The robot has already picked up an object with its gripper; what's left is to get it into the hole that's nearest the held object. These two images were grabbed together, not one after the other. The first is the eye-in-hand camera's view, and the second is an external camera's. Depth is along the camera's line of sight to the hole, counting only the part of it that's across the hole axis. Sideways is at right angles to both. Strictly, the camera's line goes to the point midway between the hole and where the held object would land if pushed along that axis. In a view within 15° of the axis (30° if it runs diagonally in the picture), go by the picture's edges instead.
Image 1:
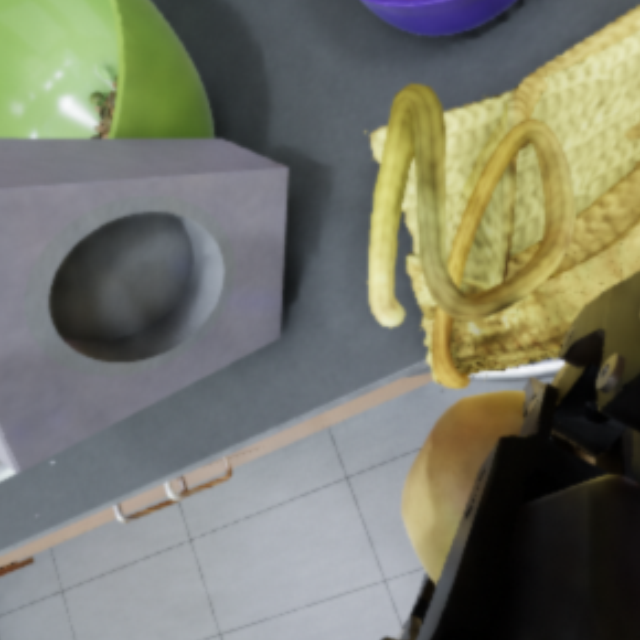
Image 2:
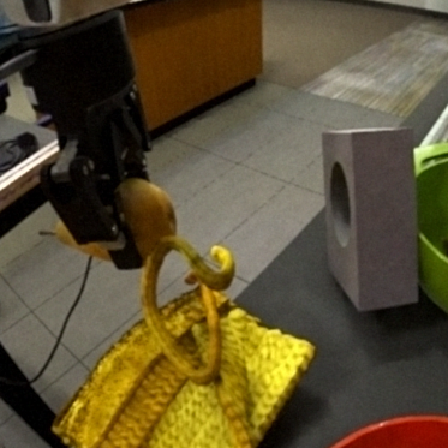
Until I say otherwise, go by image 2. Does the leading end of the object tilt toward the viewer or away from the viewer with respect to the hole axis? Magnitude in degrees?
toward, 6°

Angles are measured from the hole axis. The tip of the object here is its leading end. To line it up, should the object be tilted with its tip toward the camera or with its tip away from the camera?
Tilt it 6° with its tip away from the camera.

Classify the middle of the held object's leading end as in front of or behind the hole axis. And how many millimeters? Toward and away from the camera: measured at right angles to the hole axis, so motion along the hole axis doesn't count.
behind, 2.7 mm

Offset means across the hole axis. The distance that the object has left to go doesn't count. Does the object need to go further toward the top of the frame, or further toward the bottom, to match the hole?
Further toward the top

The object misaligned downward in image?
Yes

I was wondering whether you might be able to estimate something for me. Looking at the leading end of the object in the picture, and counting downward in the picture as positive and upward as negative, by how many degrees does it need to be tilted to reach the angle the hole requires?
+5°

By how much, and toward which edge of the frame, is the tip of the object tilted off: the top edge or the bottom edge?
5° toward the top edge
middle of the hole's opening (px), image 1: [152, 290]
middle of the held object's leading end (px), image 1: [421, 448]
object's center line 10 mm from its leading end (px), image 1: [447, 462]
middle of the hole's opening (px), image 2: [339, 204]
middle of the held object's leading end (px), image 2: [172, 217]
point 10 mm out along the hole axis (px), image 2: [326, 205]
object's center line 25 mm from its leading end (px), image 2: [141, 222]
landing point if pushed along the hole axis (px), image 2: [339, 206]
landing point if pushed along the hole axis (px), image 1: [157, 293]
